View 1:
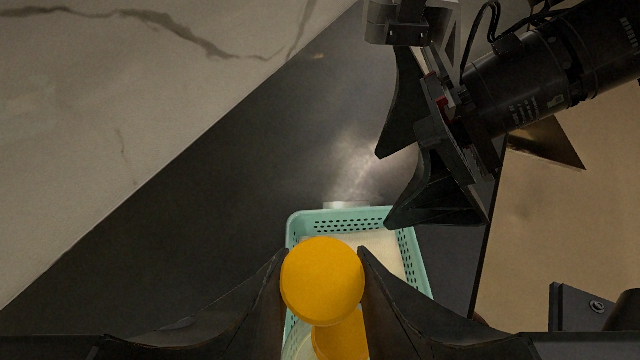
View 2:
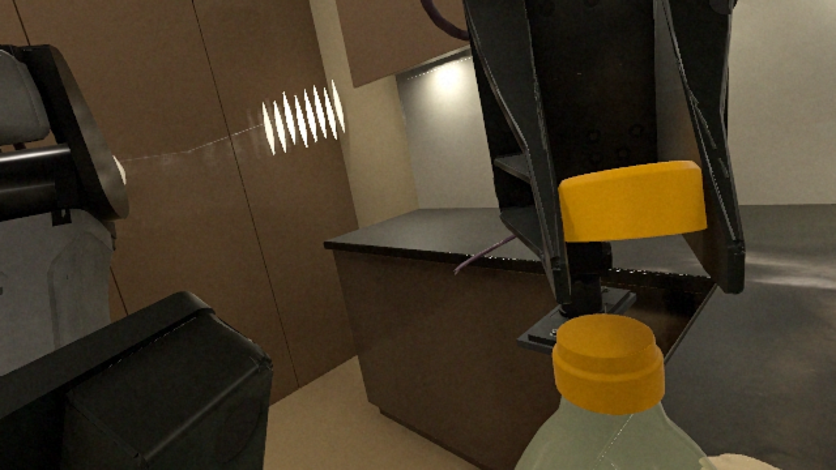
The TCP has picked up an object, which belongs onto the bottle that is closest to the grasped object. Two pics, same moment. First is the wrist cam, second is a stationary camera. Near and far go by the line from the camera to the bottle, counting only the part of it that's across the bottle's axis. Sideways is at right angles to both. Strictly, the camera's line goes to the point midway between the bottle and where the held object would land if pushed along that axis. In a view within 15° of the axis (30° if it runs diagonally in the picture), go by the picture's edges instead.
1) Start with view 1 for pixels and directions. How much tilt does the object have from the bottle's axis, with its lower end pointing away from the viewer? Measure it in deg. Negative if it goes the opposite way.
13
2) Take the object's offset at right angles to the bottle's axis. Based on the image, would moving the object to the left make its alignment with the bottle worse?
Yes
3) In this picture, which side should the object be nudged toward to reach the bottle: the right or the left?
It should be nudged toward the right.
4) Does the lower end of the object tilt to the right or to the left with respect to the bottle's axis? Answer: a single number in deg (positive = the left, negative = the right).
0
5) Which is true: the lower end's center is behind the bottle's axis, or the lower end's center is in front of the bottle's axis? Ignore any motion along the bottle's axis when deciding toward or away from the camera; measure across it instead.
Behind
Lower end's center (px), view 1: [322, 283]
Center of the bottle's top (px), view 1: [342, 331]
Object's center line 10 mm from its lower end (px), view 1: [322, 279]
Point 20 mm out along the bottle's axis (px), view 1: [342, 318]
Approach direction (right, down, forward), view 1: [0.04, 0.65, 0.76]
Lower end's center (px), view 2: [630, 234]
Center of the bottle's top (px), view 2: [603, 333]
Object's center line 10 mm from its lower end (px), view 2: [625, 195]
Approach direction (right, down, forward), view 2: [0.18, 0.96, 0.22]
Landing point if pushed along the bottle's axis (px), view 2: [638, 350]
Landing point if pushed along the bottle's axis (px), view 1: [325, 309]
